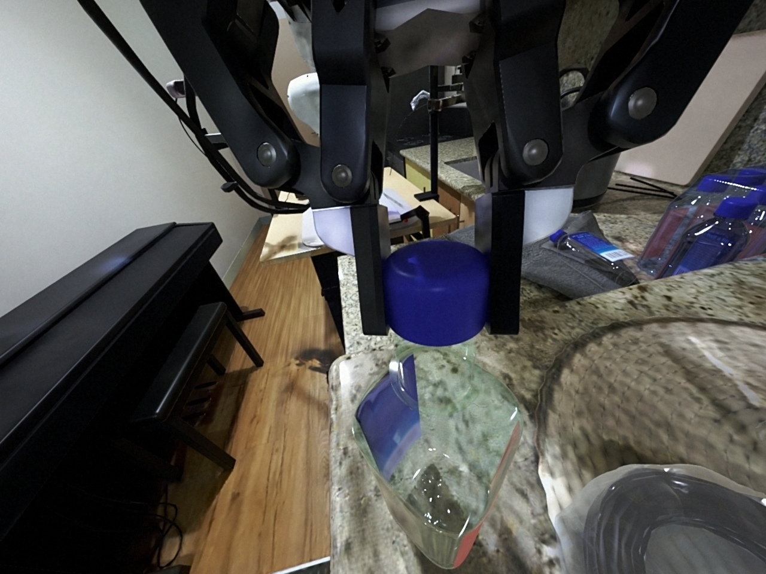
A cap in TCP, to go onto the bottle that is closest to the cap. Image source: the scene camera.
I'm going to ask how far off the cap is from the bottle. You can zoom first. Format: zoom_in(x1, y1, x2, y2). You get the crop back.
zoom_in(330, 220, 540, 430)
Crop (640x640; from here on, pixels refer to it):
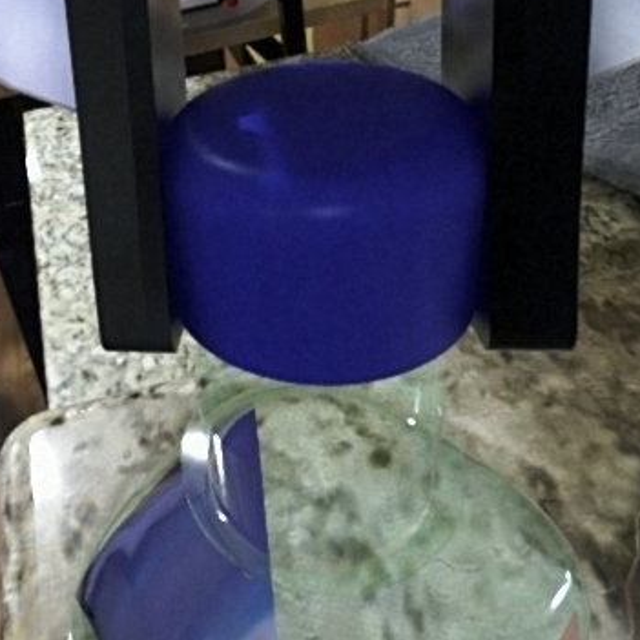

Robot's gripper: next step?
Swing the cap's top 6.0° towards the camera, pivoting on its leading end. Shift the cap 7.3 mm towards the camera. Then slide it straight on.
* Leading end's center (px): [318, 281]
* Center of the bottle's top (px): [317, 374]
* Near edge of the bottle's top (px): [318, 486]
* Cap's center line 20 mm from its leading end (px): [316, 109]
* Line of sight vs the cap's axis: 52.3°
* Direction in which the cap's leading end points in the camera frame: [0.12, 0.85, 0.52]
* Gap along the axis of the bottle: 6.4 mm
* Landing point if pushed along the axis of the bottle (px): [319, 323]
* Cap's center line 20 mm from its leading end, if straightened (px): [316, 120]
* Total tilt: 6.0°
